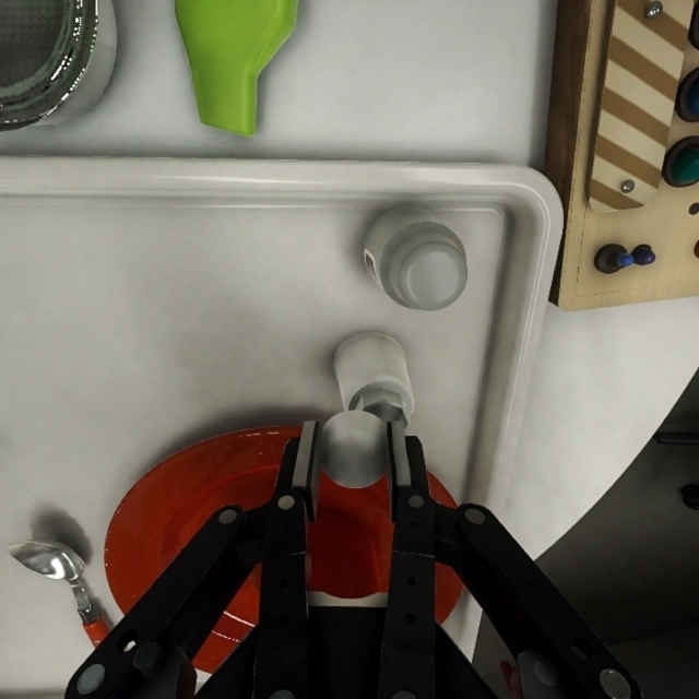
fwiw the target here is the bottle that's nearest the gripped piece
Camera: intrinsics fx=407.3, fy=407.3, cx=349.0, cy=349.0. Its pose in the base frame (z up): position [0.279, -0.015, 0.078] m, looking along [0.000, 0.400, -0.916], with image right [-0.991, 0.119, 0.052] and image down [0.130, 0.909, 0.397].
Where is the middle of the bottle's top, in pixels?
(383, 423)
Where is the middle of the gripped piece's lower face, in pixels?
(355, 441)
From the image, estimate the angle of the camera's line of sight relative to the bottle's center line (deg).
35 degrees
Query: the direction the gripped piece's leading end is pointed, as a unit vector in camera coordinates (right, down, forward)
[0.04, -0.35, 0.93]
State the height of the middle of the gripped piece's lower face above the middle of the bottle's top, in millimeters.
10.9 mm
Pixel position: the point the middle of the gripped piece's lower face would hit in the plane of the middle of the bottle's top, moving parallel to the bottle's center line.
(353, 427)
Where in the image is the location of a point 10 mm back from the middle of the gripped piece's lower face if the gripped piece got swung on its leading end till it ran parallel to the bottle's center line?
(357, 456)
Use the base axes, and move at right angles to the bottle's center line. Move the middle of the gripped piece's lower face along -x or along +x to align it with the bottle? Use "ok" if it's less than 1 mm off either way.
-x
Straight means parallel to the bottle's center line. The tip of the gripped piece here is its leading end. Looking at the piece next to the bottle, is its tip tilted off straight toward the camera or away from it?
Its tip is tilted off away from the camera.
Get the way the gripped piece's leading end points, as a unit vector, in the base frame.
[-0.08, 0.06, -0.99]
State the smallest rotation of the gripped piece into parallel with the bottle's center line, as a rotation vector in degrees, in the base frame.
[-3, -5, 0]
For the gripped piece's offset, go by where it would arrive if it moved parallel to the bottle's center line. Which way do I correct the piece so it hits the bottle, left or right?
right
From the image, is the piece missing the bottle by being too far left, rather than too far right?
Yes
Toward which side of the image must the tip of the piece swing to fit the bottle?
Left
